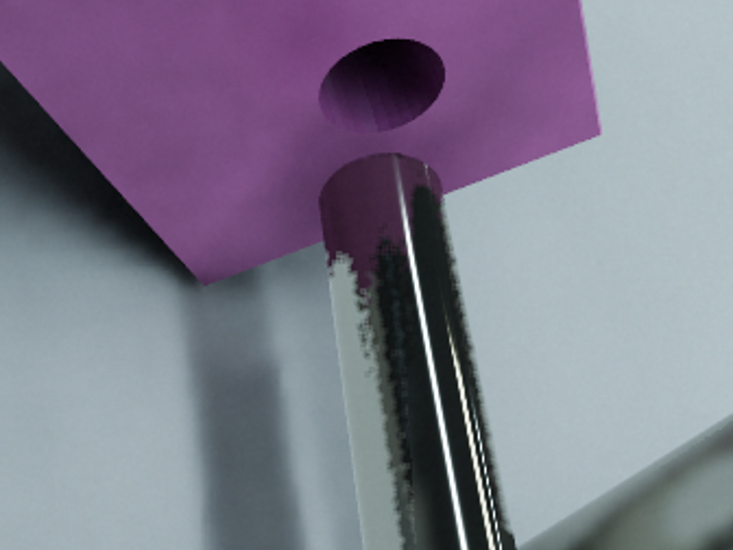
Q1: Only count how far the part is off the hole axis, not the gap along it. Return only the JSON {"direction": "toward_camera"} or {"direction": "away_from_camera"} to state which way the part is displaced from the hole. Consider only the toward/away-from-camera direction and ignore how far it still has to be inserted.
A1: {"direction": "away_from_camera"}
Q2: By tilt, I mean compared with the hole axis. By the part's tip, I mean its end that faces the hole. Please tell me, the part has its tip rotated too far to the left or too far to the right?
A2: Too far to the right.
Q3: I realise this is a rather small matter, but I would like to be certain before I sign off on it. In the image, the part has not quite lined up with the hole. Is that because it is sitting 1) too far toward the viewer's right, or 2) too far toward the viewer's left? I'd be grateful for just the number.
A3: 2
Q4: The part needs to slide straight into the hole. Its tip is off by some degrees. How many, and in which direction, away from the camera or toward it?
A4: 3 degrees, away from the camera.
